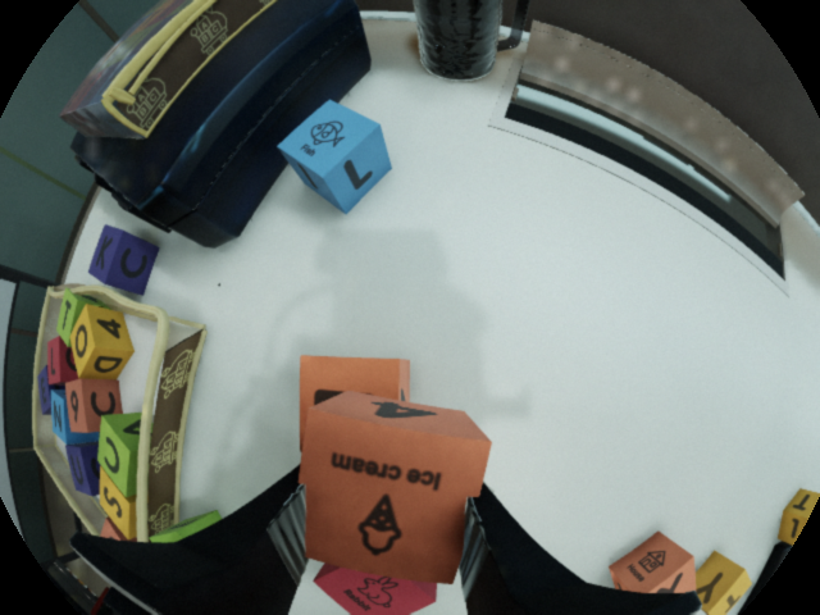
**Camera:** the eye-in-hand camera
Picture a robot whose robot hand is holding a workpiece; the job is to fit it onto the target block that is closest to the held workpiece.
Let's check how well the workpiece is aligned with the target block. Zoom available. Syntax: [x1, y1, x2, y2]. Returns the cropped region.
[220, 220, 610, 610]
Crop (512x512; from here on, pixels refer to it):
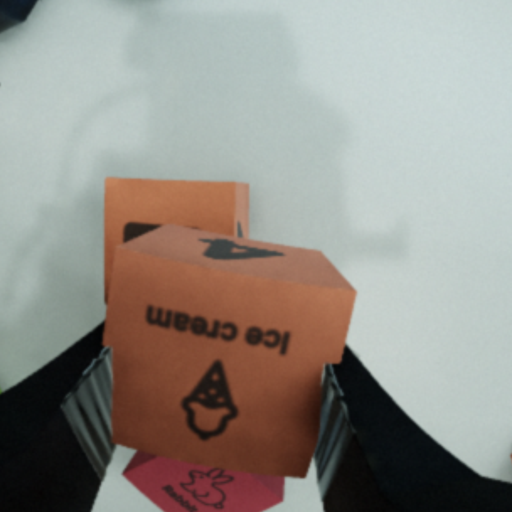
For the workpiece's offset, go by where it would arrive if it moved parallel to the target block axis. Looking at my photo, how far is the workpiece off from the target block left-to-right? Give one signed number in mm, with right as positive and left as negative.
+25 mm
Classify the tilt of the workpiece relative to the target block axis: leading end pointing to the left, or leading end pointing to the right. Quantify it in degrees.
Left, 4.3°
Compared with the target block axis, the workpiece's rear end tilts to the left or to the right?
Right
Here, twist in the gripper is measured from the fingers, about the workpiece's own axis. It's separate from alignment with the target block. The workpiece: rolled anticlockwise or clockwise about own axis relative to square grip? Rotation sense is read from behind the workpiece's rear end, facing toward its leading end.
Clockwise
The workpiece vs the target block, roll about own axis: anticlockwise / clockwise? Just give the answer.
Clockwise
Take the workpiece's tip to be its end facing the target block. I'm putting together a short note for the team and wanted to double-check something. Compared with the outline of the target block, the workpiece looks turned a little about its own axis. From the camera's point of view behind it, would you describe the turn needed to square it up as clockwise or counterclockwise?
Counterclockwise
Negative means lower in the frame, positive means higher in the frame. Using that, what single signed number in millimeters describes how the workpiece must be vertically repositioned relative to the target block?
+18 mm
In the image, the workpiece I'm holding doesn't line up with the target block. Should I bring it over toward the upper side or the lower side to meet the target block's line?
upper
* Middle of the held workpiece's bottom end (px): (230, 311)
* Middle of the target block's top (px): (165, 247)
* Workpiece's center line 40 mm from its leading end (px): (218, 363)
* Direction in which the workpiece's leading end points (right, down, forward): [0.02, 0.16, 0.99]
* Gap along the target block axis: 13 mm
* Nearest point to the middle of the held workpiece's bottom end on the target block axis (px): (154, 253)
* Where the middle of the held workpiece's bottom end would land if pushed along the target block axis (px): (235, 300)
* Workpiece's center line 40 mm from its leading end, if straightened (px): (205, 359)
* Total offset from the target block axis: 31 mm
